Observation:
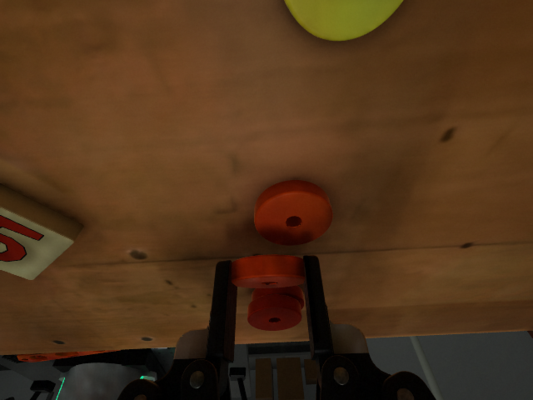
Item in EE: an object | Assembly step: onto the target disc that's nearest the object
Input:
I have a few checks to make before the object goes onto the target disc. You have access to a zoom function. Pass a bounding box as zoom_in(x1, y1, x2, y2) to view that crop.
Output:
zoom_in(160, 150, 360, 350)
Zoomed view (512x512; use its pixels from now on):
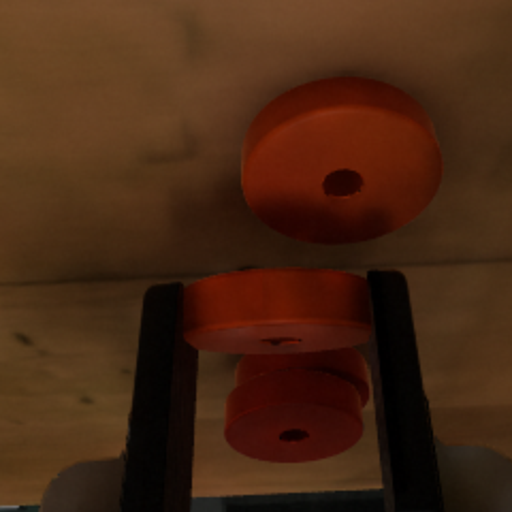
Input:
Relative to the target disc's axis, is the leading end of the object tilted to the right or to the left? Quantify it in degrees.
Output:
Right, 2 deg
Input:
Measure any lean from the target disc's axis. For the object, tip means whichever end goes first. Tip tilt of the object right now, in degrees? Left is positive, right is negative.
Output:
-2°
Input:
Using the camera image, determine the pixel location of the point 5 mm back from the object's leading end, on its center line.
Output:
(278, 317)
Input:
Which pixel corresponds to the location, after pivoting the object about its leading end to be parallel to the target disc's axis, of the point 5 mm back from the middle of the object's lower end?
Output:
(278, 313)
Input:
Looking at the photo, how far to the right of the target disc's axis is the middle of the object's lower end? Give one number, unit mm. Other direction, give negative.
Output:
-13.7
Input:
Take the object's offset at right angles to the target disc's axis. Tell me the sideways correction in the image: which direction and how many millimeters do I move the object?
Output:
Right, 13.7 mm
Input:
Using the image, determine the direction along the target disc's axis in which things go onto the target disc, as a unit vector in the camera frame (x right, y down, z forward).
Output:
[-0.03, -0.67, 0.74]
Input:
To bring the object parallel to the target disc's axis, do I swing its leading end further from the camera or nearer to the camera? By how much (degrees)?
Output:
Further, 22 deg
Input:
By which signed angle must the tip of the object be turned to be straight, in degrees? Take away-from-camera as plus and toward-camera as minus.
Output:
+22°
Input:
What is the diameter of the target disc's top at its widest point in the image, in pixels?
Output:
205 px
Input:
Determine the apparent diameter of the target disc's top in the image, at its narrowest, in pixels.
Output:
137 px
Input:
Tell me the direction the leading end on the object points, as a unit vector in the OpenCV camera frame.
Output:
[-0.03, -0.90, 0.44]
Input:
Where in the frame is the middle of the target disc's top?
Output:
(342, 184)
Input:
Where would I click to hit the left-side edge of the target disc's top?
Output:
(241, 192)
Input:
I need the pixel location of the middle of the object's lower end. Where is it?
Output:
(277, 290)
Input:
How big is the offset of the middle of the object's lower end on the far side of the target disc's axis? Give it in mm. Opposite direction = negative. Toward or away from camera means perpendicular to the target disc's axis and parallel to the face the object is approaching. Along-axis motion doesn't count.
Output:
14.0
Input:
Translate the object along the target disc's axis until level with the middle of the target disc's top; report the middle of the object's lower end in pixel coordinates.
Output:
(275, 237)
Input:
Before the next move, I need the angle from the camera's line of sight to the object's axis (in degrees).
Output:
78 deg
